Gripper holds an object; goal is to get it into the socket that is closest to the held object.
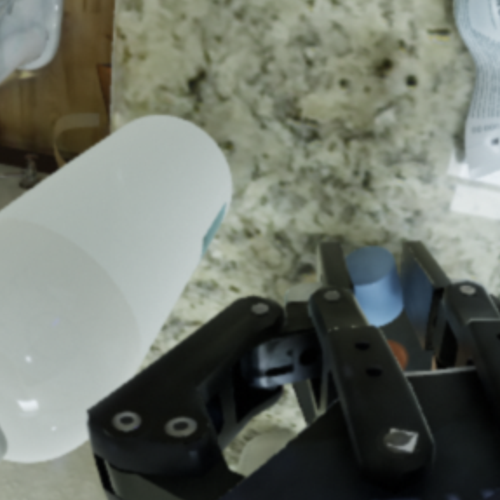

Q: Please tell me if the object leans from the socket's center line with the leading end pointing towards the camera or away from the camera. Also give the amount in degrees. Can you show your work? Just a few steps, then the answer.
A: Leading end at (375, 305)
10 mm back along its center line: (370, 285)
If it were straight, that would be at (370, 282)
The difference has a component of 2.4 px towards the camera
At about 1.58 px/mm, that's 2.4 / 1.58 = 1.5 mm
Its rear end leans asin(1.5 / 10) = 9° that way, so its leading end points away from the camera
So: 9° away
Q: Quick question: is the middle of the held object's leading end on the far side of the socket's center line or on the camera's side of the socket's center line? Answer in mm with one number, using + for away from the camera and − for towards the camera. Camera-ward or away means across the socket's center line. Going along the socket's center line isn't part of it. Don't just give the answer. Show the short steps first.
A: Leading end at (375, 305), socket at (375, 361)
Gap along the axis ≈ 17.1 mm
Pushed straight in, it lands at (383, 341)
Its miss has a component of 18.1 px away from the camera
Scale that way ≈ 1.75 px/mm
Offset = 18.1 / 1.75 = 10.3 mm
So: +10.3
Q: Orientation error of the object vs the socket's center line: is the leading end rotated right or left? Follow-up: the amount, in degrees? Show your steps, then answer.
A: Leading end at (375, 305)
10 mm back along its center line: (370, 285)
If it were straight, that would be at (370, 282)
The difference has a component of 0.8 px left
At about 2.9 px/mm, that's 0.8 / 2.9 = 0.3 mm
Its rear end leans asin(0.3 / 10) = 2° that way, so its leading end points right
So: 2° right
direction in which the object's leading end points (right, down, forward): [0.32, 0.83, 0.46]
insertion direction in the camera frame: [0.28, 0.90, 0.32]
